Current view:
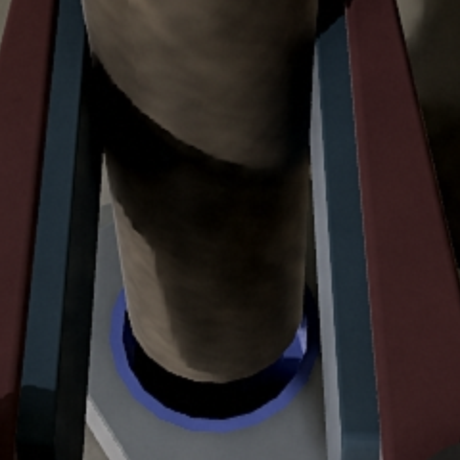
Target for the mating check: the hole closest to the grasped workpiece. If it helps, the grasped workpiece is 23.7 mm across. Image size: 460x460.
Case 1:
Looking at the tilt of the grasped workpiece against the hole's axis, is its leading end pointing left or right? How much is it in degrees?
1° left

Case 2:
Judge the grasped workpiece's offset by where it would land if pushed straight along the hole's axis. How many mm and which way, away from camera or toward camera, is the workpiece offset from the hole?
1.7 mm away from the camera.

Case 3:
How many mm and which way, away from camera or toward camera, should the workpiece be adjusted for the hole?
1.7 mm toward the camera.

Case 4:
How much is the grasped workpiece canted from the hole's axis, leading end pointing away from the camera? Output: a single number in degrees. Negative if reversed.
-6

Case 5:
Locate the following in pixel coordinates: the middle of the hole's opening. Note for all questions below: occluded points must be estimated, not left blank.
(214, 330)

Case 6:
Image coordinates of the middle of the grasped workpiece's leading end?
(215, 308)

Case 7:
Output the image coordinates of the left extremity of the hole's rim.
(122, 339)

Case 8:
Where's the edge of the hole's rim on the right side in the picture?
(307, 320)

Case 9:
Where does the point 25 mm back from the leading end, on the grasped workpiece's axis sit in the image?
(211, 216)

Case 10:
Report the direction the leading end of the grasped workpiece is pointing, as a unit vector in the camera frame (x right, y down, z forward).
[0.06, 0.52, 0.85]

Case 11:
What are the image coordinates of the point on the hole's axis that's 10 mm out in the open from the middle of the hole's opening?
(211, 304)

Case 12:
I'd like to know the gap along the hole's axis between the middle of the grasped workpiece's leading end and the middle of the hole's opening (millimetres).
3.8

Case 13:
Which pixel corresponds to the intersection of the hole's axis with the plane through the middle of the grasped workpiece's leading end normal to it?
(213, 320)

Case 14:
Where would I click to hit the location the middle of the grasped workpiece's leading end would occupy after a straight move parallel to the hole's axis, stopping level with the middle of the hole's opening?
(216, 318)
